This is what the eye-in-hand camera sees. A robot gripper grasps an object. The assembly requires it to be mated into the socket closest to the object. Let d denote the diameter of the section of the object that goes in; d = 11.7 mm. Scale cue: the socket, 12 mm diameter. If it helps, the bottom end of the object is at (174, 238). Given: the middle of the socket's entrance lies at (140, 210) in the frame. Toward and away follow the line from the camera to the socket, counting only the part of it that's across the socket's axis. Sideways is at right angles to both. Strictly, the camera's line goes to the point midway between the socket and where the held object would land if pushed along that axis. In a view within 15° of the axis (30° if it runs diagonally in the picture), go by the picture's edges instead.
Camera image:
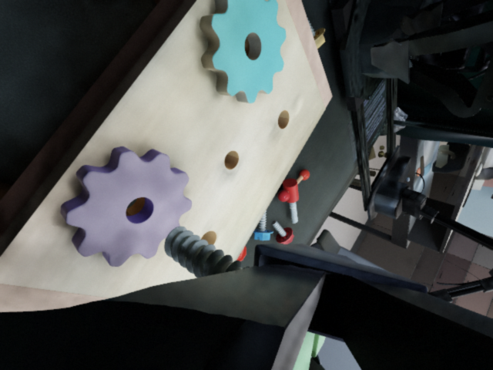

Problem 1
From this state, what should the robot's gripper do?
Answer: Swing the object's back end 4° toward the bottom of the picture and 3° to the near side, pivoting on its leading end. Move the object 3.1 mm to the near side. Then push it straight in.

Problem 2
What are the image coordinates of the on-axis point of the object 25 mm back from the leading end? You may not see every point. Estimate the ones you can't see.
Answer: (221, 269)

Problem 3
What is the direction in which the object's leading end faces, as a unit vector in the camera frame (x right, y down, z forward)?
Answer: [-0.76, -0.29, 0.58]

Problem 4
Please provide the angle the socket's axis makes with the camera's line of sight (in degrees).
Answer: 34

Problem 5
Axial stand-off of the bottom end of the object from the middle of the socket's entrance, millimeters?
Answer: 24.4 mm

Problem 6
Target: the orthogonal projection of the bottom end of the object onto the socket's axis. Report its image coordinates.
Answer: (169, 235)

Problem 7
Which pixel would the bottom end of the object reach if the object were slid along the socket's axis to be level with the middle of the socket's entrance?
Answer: (145, 213)
